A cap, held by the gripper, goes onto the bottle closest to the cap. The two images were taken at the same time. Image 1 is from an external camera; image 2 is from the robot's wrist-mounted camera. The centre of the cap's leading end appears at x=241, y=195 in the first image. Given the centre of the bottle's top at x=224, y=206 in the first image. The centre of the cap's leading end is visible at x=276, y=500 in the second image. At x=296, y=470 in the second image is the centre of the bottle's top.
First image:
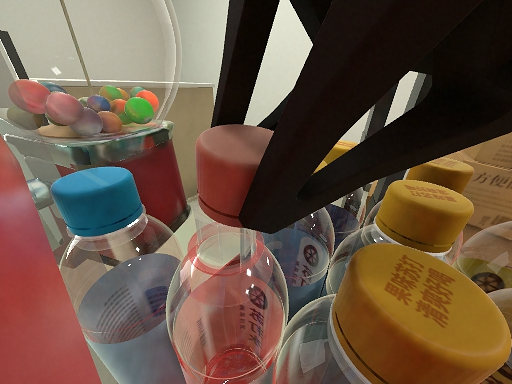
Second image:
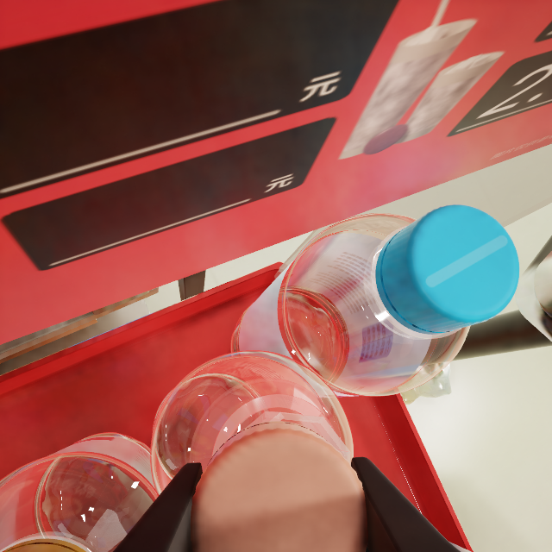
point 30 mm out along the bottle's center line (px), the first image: x=220, y=122
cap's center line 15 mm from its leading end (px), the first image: x=245, y=157
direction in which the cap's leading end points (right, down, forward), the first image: [-0.12, 0.79, 0.60]
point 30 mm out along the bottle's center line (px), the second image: x=342, y=491
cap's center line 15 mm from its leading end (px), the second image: x=279, y=516
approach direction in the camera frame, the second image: [-0.20, 0.22, 0.96]
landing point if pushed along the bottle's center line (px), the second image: x=270, y=495
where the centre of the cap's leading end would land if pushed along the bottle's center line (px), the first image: x=242, y=210
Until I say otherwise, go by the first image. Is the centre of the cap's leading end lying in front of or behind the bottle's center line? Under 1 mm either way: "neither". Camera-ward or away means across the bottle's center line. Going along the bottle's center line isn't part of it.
in front
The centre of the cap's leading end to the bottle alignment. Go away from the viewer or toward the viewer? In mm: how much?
away, 3.7 mm
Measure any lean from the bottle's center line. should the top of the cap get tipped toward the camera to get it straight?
no
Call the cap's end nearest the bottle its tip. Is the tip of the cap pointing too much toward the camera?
No
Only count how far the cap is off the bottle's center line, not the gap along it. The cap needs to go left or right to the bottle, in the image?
Left
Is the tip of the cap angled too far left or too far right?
Too far left
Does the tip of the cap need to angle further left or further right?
Further right
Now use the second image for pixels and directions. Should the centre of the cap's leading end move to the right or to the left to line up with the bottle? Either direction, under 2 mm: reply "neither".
right
